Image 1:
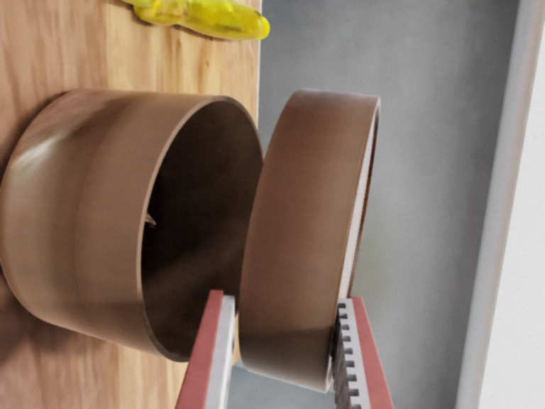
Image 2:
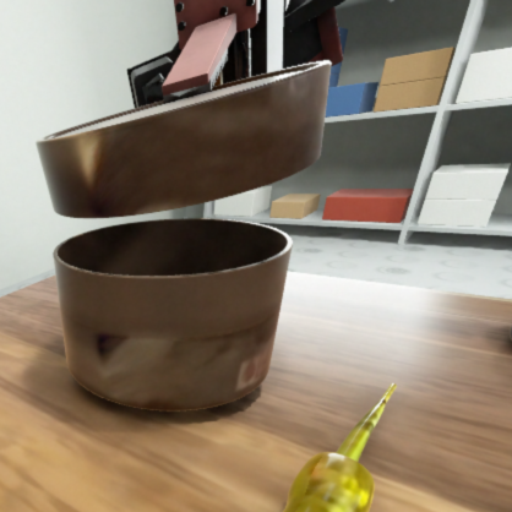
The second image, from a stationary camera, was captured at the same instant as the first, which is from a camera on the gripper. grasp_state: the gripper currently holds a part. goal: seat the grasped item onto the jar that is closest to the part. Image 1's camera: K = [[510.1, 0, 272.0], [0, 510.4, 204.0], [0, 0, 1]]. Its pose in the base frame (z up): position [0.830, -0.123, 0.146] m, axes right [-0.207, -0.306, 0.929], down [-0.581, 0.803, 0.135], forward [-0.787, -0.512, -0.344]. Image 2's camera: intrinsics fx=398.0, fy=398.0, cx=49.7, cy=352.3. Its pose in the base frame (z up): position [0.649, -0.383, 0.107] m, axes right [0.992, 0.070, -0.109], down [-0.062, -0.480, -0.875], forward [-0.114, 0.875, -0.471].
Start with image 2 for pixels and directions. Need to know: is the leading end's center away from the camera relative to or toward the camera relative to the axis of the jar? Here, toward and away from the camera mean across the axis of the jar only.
Toward
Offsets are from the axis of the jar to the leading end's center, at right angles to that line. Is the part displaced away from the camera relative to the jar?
No
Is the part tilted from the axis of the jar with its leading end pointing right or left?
Right
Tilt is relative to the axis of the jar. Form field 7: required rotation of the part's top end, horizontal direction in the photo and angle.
Right, 6.9°
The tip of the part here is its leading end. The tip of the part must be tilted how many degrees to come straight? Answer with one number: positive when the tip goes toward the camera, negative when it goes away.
+4.2°
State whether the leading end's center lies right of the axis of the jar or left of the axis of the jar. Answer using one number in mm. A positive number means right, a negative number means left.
3
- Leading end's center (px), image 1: (282, 229)
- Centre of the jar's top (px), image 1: (217, 229)
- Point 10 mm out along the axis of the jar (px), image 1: (241, 233)
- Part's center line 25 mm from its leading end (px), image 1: (353, 242)
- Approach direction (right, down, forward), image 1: [-0.93, -0.14, 0.34]
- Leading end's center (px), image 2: (172, 177)
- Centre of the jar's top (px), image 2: (163, 241)
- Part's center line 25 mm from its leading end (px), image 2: (166, 105)
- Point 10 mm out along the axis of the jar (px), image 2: (164, 217)
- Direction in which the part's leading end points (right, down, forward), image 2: [0.24, 0.83, 0.49]
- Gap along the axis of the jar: 25 mm
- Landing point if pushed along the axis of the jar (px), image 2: (170, 242)
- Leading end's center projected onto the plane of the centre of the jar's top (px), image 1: (218, 218)
